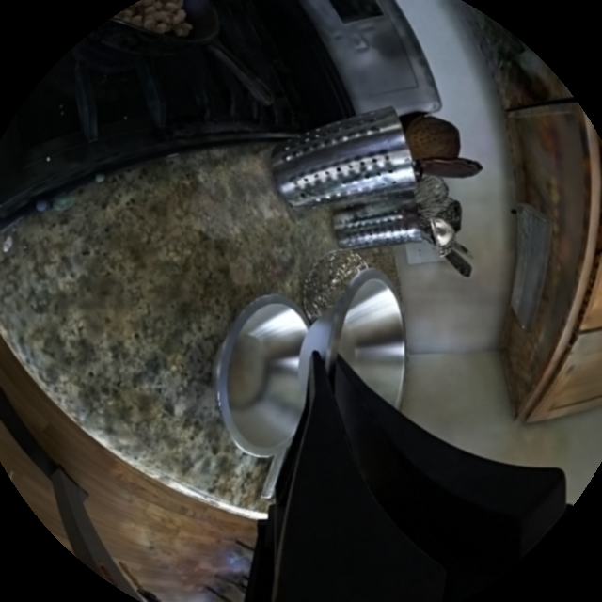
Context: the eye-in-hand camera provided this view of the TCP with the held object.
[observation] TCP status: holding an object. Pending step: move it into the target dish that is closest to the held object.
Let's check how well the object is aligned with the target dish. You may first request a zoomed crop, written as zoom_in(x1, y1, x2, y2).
zoom_in(130, 140, 470, 480)
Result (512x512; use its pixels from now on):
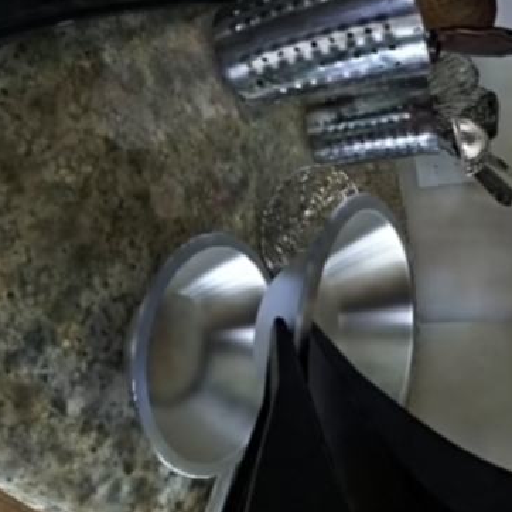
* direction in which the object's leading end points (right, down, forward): [-0.76, 0.07, 0.65]

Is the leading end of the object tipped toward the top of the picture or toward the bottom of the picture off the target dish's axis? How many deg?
4° up

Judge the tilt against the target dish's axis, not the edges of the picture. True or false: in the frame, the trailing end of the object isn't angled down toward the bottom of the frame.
False
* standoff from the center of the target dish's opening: 35.0 mm
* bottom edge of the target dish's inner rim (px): (221, 463)
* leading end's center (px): (296, 335)
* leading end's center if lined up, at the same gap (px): (285, 363)
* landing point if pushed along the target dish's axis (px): (242, 332)
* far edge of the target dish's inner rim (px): (278, 358)
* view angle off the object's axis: 56°

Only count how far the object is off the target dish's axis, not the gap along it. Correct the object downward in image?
Yes

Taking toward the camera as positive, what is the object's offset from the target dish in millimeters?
-11.6 mm

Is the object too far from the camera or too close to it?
Too far from the camera, by 11.6 mm.
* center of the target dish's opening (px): (229, 357)

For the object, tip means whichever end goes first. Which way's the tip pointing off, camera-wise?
Away from the camera.

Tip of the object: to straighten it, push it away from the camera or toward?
Toward
